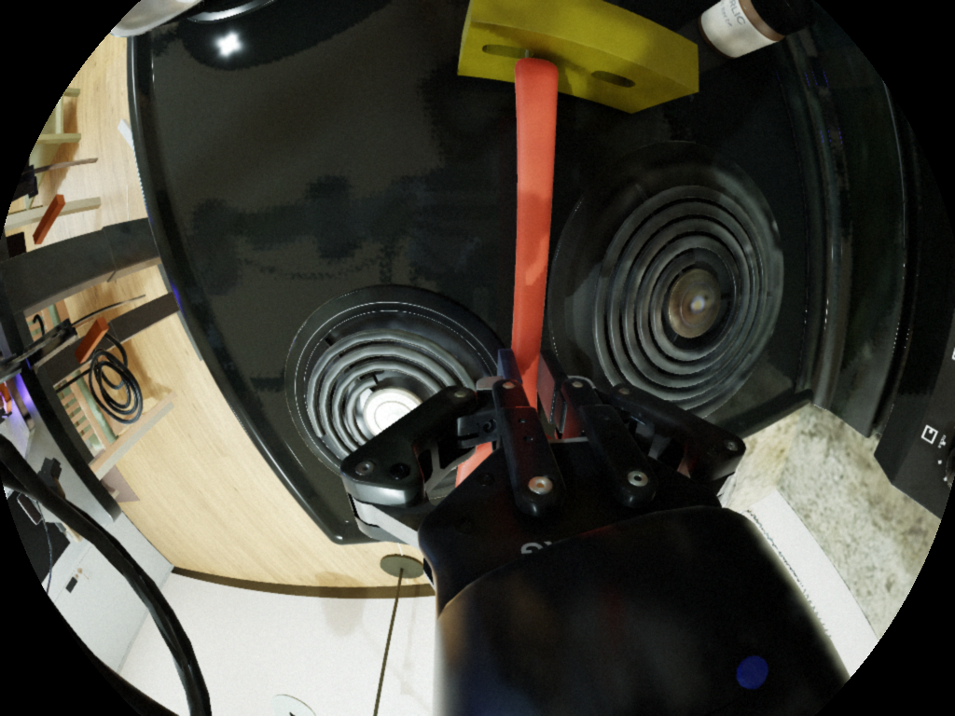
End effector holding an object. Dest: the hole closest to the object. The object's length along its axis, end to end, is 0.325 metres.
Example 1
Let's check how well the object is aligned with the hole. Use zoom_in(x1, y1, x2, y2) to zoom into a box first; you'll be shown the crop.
zoom_in(450, 0, 650, 200)
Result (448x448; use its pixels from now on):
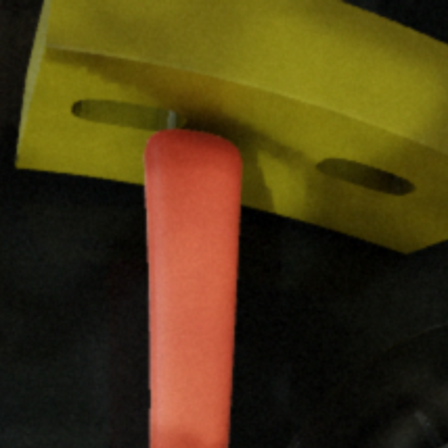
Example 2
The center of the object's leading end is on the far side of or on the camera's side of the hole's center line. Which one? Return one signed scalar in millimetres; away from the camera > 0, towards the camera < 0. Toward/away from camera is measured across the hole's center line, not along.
-1
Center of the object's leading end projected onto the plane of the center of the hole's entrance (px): (194, 120)
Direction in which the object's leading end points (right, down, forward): [0.02, -0.91, -0.40]
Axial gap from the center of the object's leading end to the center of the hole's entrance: 4 mm
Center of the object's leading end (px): (193, 134)
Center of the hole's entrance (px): (128, 115)
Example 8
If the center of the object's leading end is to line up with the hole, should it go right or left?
Left
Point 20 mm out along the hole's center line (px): (120, 193)
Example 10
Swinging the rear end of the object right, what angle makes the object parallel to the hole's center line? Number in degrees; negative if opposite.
-4
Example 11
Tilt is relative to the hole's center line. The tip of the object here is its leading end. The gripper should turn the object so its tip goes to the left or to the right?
So the tip goes to the right.
